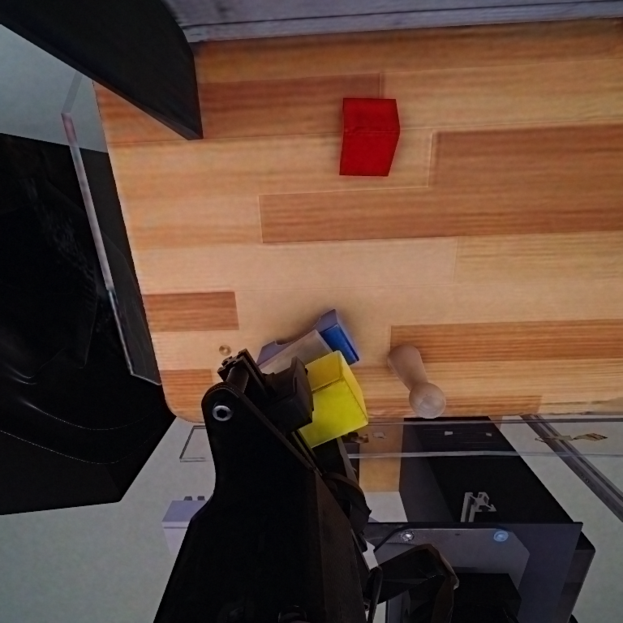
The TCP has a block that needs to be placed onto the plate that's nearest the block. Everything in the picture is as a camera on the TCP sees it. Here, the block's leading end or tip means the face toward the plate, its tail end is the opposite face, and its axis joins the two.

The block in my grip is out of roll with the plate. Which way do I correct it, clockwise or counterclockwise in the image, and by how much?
Counterclockwise, by 8°.
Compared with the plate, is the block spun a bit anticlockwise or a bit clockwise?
clockwise
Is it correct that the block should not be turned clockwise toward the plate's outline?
Yes
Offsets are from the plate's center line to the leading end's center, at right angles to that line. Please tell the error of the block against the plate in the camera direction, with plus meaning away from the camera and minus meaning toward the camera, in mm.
-3 mm
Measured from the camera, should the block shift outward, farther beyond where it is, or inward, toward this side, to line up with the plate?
Outward
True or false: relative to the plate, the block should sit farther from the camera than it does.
True
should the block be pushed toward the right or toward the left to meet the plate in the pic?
toward the right
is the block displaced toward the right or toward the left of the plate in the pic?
toward the left
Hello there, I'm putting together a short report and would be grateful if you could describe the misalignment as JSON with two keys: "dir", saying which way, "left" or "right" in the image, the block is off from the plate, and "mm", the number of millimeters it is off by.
{"dir": "left", "mm": 2}
